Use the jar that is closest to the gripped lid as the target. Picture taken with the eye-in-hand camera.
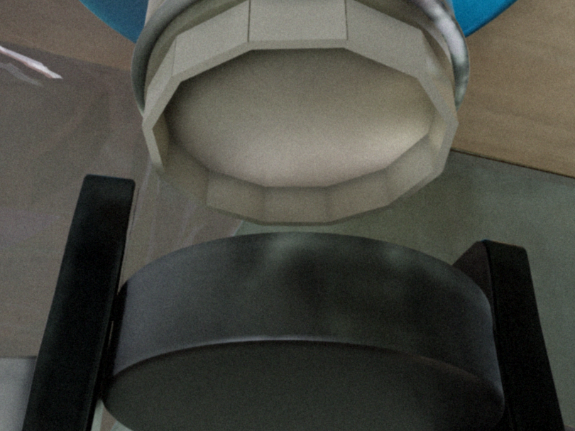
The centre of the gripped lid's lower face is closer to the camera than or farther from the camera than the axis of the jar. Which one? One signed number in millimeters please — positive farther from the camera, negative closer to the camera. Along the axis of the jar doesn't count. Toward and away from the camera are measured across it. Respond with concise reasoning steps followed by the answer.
Leading end at [297, 328], jar at [296, 151]
Gap along the axis ≈ 22.8 mm
Pushed straight on, it lands at [297, 189]
Its miss has a component of 38.3 px farther from the camera
Scale that way ≈ 3.85 px/mm
Offset = 38.3 / 3.85 = 9.9 mm
Final answer: +9.9

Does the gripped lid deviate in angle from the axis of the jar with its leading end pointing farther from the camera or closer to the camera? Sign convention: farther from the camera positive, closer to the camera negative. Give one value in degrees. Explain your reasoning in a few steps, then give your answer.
Leading end at [297, 328]
10 mm back along its center line: [297, 400]
If it were straight, that would be at [298, 401]
The difference has a component of 1.0 px closer to the camera
At about 2.16 px/mm, that's 1.0 / 2.16 = 0.5 mm
Its tail end leans asin(0.5 / 10) = 3° that way, so its leading end points farther from the camera
Final answer: +3

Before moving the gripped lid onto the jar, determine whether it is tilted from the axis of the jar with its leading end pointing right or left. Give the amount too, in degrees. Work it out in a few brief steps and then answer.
Leading end at [297, 328]
10 mm back along its center line: [297, 400]
If it were straight, that would be at [298, 401]
The difference has a component of 0.5 px left
At about 7.8 px/mm, that's 0.5 / 7.8 = 0.1 mm
Its tail end leans asin(0.1 / 10) = 1° that way, so its leading end points right
Final answer: 1° right

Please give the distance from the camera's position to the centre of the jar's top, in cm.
9.5 cm

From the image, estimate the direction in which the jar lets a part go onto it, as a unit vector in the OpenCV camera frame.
[0.04, -0.85, 0.53]

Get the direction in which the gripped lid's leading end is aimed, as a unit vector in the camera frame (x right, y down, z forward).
[0.05, -0.82, 0.57]
